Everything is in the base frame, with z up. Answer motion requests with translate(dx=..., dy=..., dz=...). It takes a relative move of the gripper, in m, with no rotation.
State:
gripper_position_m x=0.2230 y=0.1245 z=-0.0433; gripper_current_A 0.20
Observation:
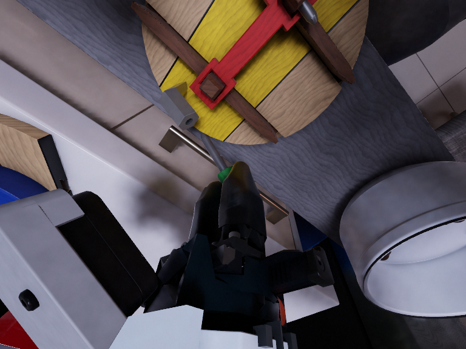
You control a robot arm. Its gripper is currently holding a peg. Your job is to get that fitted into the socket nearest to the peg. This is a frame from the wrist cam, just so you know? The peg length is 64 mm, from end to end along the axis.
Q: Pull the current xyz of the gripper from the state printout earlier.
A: x=0.2230 y=0.1245 z=-0.0433
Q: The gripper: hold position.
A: translate(dx=0.0000, dy=0.0000, dz=0.0000)
